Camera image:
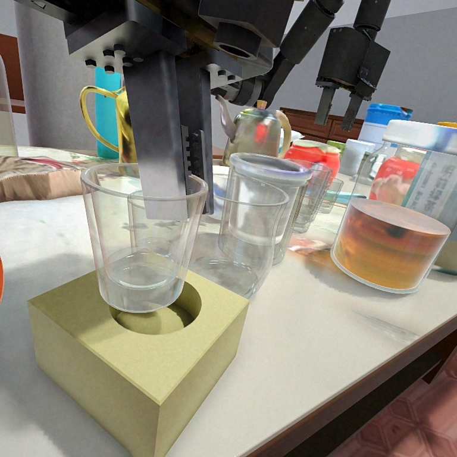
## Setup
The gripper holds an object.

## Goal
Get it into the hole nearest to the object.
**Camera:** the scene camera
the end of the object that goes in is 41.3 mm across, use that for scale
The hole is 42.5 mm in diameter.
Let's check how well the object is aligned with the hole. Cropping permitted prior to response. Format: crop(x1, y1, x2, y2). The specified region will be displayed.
crop(10, 140, 250, 380)
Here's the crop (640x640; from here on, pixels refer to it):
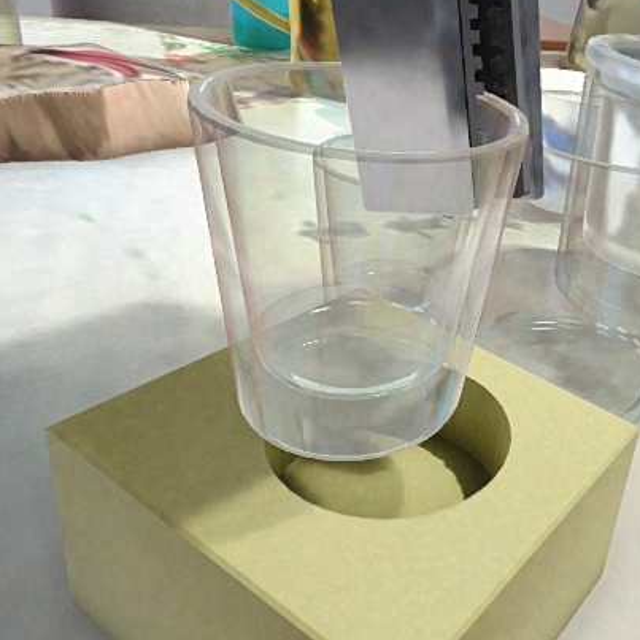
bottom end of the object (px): [354, 391]
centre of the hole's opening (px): [393, 427]
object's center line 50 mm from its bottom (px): [368, 127]
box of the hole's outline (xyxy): [264, 358, 511, 519]
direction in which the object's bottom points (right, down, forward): [-0.17, 0.90, 0.40]
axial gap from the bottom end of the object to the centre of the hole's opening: 3 mm
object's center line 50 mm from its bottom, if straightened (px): [369, 128]
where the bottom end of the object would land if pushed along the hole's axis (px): [353, 407]

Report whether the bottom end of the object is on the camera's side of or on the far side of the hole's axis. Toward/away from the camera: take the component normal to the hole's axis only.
far side

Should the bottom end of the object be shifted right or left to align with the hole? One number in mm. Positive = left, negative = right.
-7
